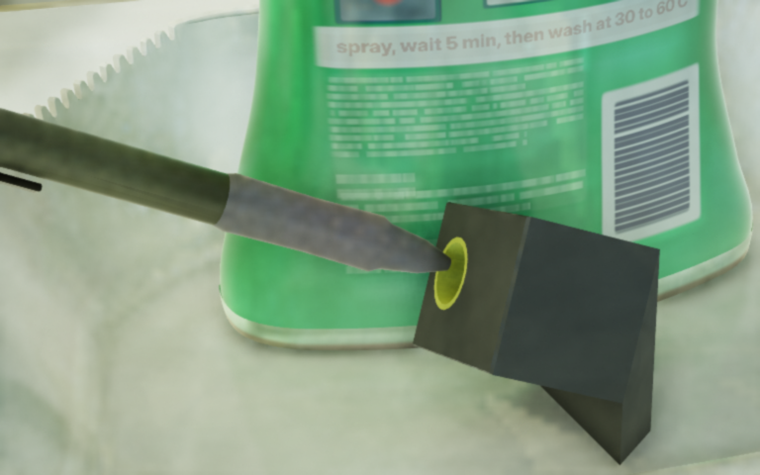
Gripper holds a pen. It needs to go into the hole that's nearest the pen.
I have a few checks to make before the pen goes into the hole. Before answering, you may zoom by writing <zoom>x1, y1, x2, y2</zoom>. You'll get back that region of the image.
<zoom>270, 130, 530, 390</zoom>
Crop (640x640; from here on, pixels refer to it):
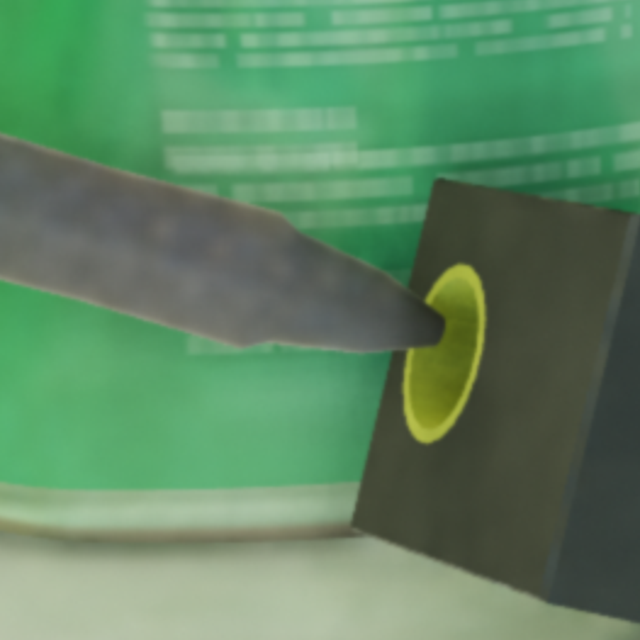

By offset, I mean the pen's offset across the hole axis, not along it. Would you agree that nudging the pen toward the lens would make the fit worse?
Yes

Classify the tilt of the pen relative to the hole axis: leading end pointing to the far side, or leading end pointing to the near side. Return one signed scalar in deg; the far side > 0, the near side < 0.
1

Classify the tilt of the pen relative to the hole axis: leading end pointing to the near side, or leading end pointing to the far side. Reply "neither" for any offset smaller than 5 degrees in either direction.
neither

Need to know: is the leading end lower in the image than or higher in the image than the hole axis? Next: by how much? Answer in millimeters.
Higher, 1.7 mm

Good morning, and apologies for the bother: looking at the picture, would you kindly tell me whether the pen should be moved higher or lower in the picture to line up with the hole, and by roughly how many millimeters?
Lower, by 1.7 mm

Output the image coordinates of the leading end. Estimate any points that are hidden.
(437, 330)

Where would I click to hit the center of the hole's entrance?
(443, 353)

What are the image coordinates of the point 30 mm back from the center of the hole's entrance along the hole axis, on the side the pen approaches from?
(95, 270)

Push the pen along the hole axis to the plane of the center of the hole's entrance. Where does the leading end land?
(457, 335)
